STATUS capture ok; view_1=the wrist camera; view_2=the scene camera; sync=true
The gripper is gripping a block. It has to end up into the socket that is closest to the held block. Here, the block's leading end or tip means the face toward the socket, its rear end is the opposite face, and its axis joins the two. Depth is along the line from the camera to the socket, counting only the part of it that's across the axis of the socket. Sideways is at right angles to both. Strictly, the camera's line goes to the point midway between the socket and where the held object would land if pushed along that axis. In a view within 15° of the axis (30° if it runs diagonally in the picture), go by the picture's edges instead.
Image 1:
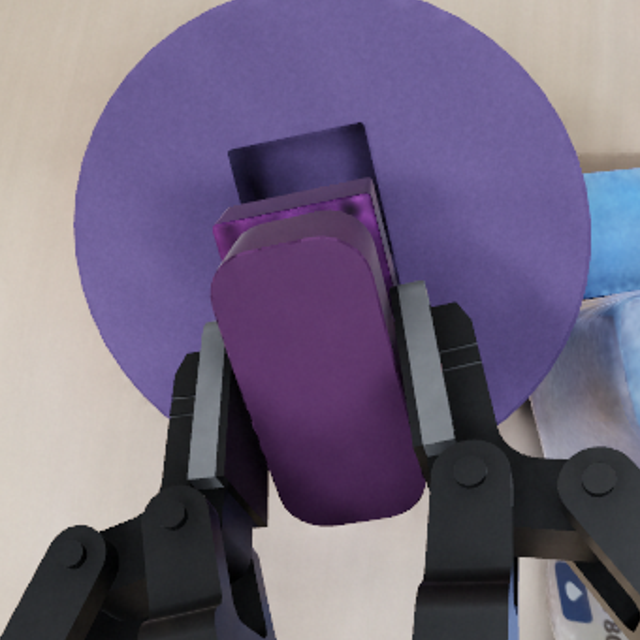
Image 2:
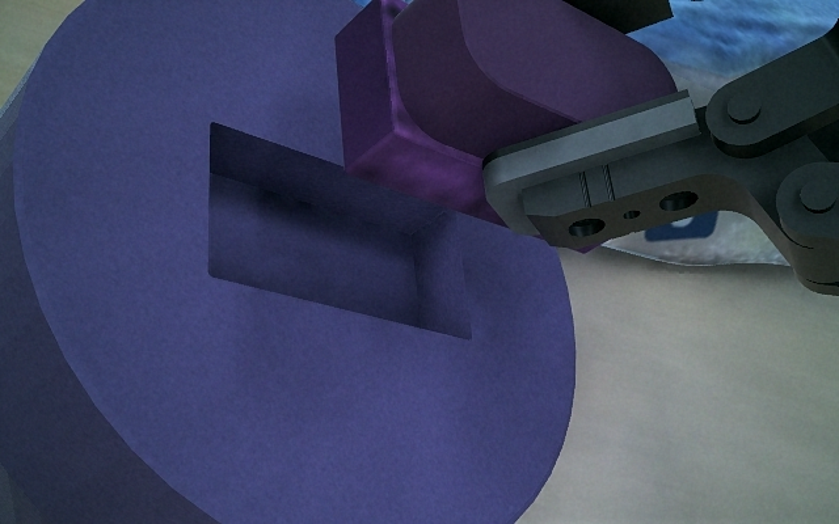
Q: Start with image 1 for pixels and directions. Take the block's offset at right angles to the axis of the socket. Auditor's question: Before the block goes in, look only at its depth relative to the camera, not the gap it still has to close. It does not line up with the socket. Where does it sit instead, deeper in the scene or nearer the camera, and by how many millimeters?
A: Deeper in the scene, 2.7 mm
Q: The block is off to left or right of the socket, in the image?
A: Right
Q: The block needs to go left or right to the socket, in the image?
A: Left
